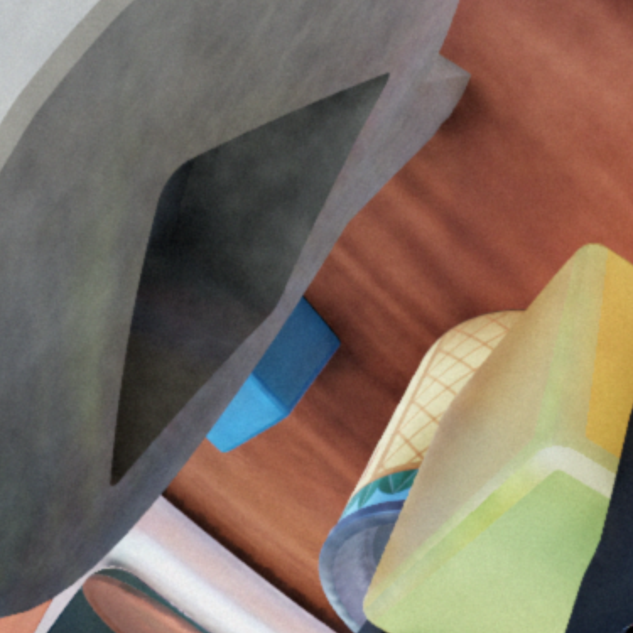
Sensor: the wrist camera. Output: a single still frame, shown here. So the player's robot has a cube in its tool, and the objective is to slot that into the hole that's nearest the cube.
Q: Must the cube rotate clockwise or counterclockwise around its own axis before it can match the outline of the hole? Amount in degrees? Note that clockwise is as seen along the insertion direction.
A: clockwise, 0.3 degrees
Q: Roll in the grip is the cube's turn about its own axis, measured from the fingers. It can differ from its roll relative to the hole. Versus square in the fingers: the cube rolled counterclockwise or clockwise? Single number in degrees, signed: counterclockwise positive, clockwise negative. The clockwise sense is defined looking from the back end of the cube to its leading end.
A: -0.6
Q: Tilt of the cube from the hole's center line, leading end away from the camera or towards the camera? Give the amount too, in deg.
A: towards, 0.7 degrees
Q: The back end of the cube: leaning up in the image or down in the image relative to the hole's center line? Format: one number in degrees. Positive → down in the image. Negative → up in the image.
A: 0.3
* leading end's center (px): (472, 419)
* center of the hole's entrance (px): (242, 268)
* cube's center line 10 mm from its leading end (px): (566, 477)
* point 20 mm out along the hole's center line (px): (430, 392)
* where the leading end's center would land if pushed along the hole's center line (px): (237, 265)
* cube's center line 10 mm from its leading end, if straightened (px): (567, 476)
